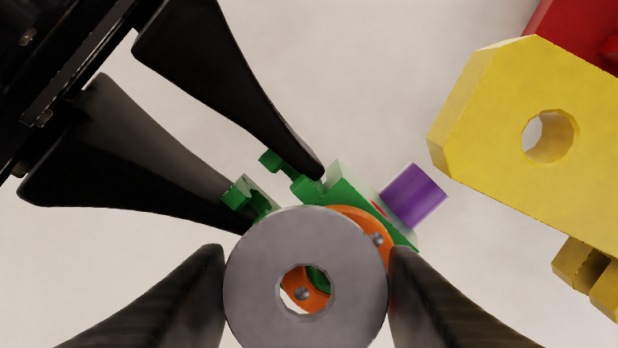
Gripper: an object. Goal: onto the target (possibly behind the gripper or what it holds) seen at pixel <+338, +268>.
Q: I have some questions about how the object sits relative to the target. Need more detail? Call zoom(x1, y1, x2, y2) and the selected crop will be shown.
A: zoom(130, 18, 460, 348)
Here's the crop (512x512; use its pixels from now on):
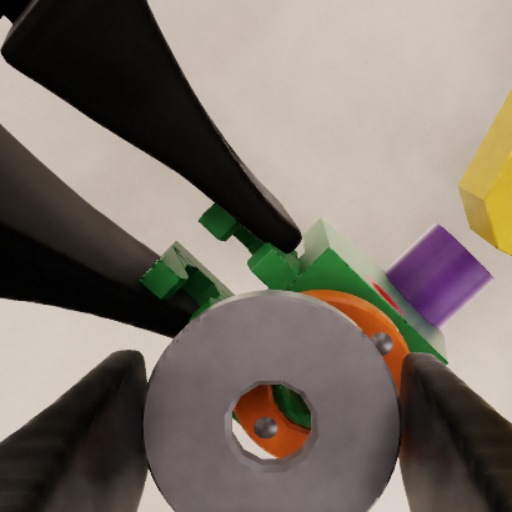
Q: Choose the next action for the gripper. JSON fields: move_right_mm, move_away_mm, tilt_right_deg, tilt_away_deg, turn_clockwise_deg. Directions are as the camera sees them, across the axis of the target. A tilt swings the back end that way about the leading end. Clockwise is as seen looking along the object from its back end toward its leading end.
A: {"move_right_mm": 10.4, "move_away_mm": 0.7, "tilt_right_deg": -1, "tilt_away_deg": 11, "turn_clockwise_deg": 0}
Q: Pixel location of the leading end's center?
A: (272, 408)
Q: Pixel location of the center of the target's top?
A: (322, 388)
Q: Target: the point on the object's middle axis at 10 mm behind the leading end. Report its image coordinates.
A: (271, 425)
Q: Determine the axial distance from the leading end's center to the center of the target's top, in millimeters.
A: 9.7 mm
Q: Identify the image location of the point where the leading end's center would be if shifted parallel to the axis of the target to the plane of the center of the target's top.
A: (273, 386)
